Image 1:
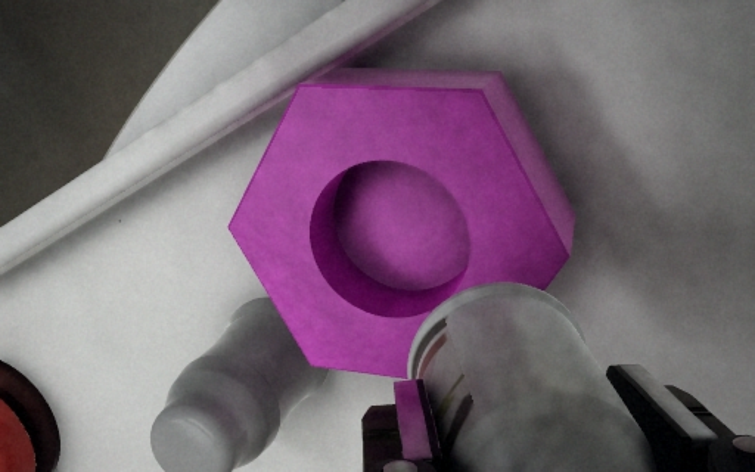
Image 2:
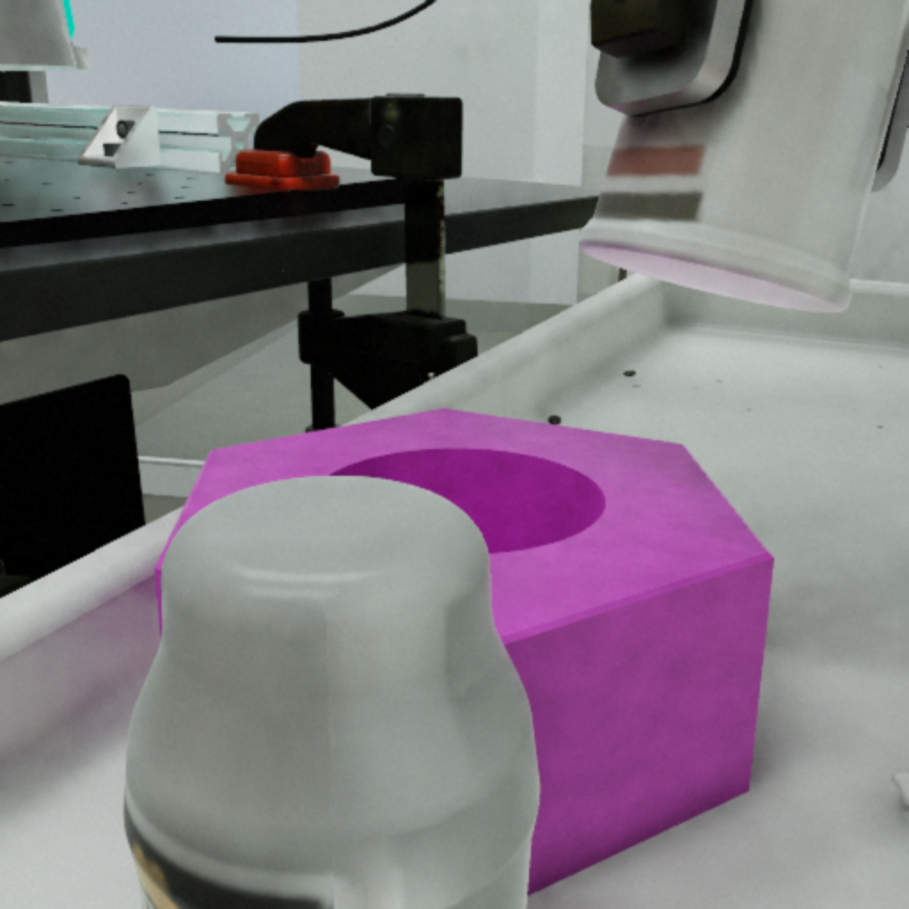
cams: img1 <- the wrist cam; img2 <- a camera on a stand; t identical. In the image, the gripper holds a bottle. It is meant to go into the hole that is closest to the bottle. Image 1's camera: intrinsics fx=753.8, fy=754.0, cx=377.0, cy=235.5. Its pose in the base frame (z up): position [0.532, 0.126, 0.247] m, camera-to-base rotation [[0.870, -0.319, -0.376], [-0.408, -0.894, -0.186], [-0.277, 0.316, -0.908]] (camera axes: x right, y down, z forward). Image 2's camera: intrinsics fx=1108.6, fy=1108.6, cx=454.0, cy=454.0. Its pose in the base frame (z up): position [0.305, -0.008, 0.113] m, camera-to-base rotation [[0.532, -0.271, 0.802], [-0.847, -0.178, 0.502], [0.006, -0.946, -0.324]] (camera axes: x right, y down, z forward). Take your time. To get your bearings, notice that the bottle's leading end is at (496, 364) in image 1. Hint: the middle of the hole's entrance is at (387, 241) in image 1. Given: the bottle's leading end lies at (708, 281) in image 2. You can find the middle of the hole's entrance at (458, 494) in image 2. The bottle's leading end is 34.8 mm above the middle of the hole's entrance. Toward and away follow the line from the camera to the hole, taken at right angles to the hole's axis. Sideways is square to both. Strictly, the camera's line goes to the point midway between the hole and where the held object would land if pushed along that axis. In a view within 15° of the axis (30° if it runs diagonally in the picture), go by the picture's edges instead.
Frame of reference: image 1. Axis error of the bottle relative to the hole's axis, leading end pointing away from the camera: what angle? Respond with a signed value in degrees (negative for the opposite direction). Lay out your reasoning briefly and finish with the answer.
Leading end at (496, 364)
30 mm back along its center line: (524, 430)
If it were straight, that would be at (477, 432)
The difference has a component of 20.7 px closer to the camera
At about 4.11 px/mm, that's 20.7 / 4.11 = 5.0 mm
Its tail end leans asin(5.0 / 30) = 10° that way, so its leading end points farther from the camera
Answer: 10
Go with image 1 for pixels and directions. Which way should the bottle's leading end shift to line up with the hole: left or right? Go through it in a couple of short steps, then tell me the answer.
Leading end at (496, 364), hole at (387, 241)
Gap along the axis ≈ 34.8 mm
Pushed straight in, it lands at (512, 307)
Its miss has a component of 141.5 px right
Scale that way ≈ 3.48 px/mm
Offset = 141.5 / 3.48 = 40.7 mm
Answer: Left
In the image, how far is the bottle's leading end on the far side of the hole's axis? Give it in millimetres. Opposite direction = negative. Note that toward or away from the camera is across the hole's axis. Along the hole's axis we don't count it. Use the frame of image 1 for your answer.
0.1
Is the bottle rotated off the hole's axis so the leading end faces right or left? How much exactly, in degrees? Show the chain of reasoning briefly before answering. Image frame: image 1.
Leading end at (496, 364)
30 mm back along its center line: (524, 430)
If it were straight, that would be at (477, 432)
The difference has a component of 39.8 px right
At about 4.93 px/mm, that's 39.8 / 4.93 = 8.1 mm
Its tail end leans asin(8.1 / 30) = 16° that way, so its leading end points left
Answer: Left, 16 degrees
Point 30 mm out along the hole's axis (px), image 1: (356, 279)
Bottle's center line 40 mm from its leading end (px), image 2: (777, 32)
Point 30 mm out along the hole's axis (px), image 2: (459, 317)
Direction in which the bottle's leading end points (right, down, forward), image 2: [-0.25, 0.96, 0.11]
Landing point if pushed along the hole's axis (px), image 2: (692, 483)
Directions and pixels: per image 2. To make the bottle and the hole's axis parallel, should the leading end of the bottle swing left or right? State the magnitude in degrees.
Right, 12 degrees
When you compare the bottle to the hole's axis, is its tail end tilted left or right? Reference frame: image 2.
Right
